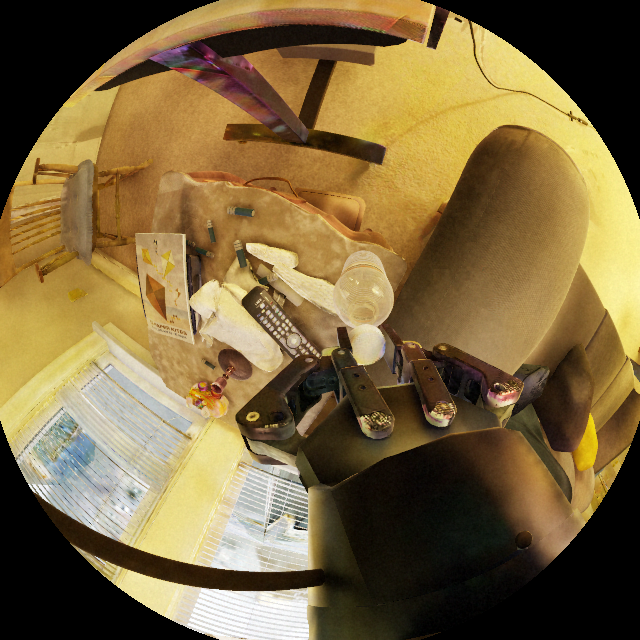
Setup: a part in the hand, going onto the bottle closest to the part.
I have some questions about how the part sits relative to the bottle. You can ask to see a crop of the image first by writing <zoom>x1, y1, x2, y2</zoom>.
<zoom>320, 290, 420, 390</zoom>
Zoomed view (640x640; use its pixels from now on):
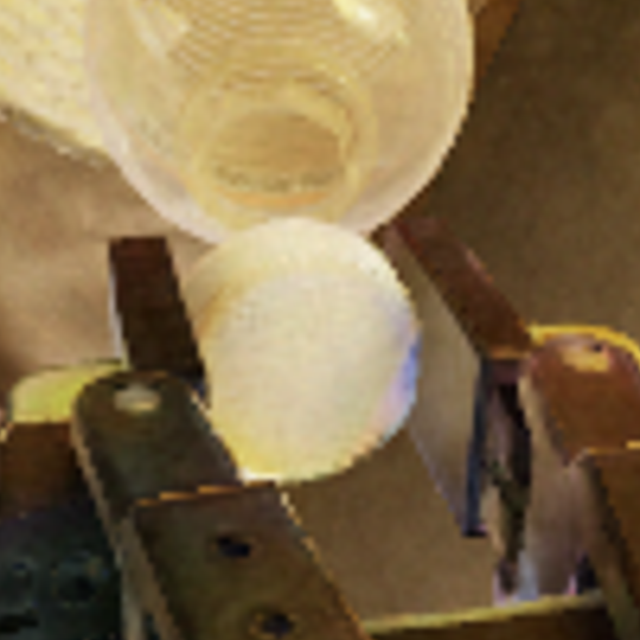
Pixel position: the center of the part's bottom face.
(285, 334)
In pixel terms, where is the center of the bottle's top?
(274, 175)
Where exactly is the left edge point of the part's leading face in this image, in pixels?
(161, 342)
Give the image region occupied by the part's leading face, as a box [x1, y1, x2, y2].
[162, 219, 405, 442]
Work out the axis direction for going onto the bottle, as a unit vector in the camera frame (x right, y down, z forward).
[0.18, -0.44, 0.88]
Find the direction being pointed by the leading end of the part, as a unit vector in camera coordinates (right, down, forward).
[-0.01, -0.35, 0.94]
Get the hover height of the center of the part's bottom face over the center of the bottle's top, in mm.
36 mm
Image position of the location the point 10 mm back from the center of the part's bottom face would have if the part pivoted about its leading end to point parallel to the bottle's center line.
(284, 381)
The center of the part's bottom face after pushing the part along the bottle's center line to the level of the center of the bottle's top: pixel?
(287, 198)
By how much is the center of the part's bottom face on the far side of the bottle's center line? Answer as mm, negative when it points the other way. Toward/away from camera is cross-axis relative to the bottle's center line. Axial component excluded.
3
